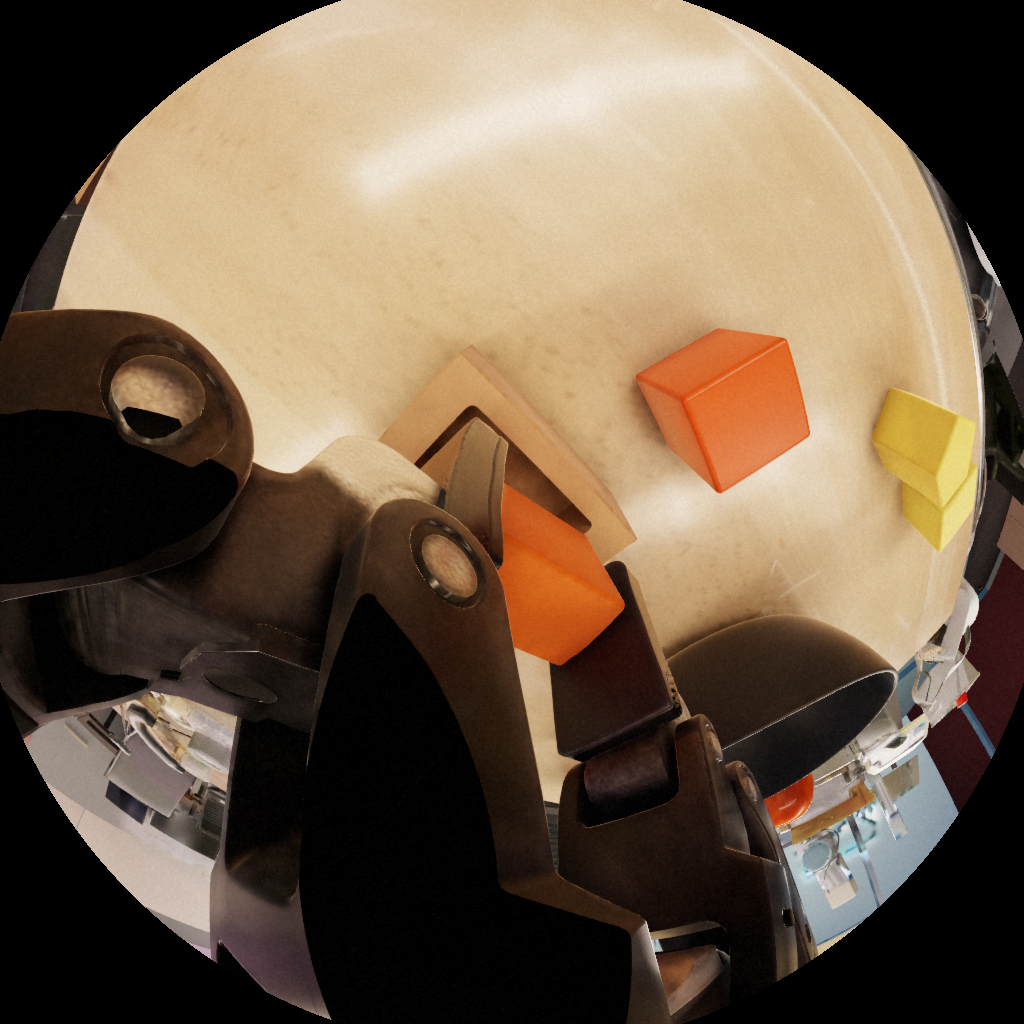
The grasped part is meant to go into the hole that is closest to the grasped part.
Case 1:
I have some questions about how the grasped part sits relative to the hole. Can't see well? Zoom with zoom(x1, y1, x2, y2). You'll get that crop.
zoom(340, 310, 710, 680)
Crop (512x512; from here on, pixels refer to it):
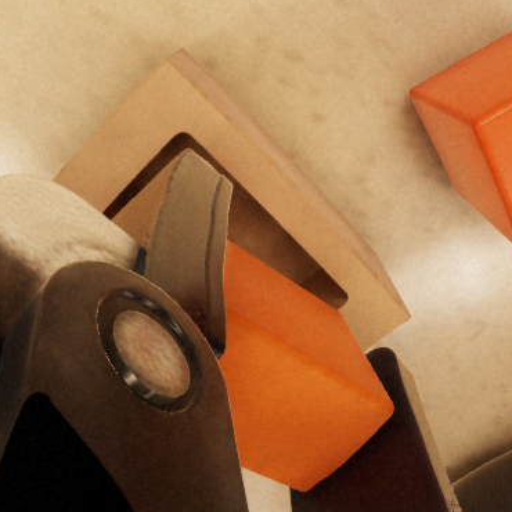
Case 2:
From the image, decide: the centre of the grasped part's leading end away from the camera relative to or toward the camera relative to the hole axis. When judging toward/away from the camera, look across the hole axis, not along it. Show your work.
Leading end at [224, 303], hole at [222, 264]
Gap along the axis ≈ 4.0 mm
Pushed straight in, it lands at [224, 291]
Its miss has a component of 27.0 px away from the camera
Scale that way ≈ 5.16 px/mm
Offset = 27.0 / 5.16 = 5.2 mm
Answer: Away
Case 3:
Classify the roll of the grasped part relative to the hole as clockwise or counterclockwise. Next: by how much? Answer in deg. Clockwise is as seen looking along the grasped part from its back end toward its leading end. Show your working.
Across its leading end, its midline runs from [192, 346] to [258, 257]
Matched to the hole, that would run from [184, 340] to [266, 263]
So it's rolled about 11° counterclockwise
Answer: Counterclockwise, 11 degrees
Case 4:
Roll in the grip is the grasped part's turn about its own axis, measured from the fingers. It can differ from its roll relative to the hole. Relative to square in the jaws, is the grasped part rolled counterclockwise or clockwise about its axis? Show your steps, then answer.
Across its leading end, its midline runs from [192, 346] to [258, 257]
Square in the fingers, that would run from [183, 340] to [266, 263]
So it's rolled about 11° counterclockwise
Answer: Counterclockwise
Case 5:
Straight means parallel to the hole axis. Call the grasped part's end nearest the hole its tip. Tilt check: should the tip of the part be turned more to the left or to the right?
right
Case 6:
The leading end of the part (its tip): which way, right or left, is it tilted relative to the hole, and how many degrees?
Left, 7°
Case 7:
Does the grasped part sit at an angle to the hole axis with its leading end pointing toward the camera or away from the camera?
Away
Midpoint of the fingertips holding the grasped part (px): [252, 308]
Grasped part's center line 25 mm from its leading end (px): [246, 389]
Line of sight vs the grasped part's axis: 26 degrees
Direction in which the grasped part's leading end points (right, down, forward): [-0.14, -0.39, 0.91]
